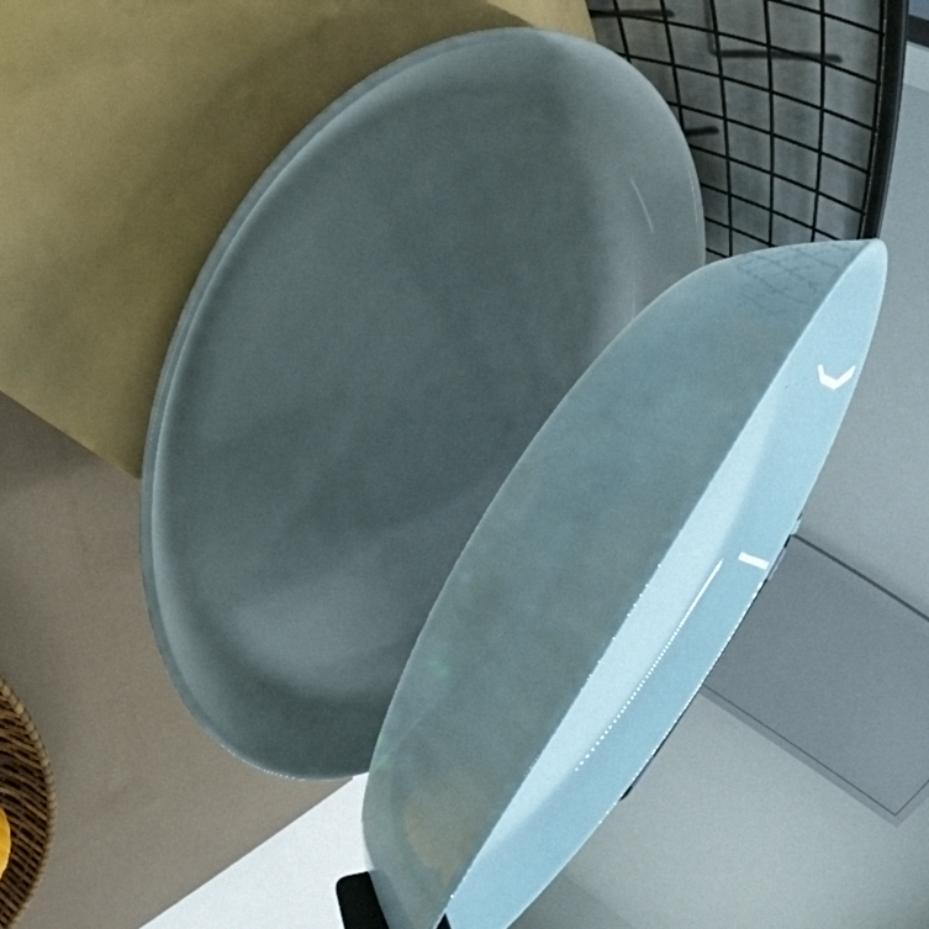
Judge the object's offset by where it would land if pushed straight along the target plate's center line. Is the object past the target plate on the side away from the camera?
Yes

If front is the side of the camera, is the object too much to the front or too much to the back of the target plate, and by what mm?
Too much to the back, 11 mm.

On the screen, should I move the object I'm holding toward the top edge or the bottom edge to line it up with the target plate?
top
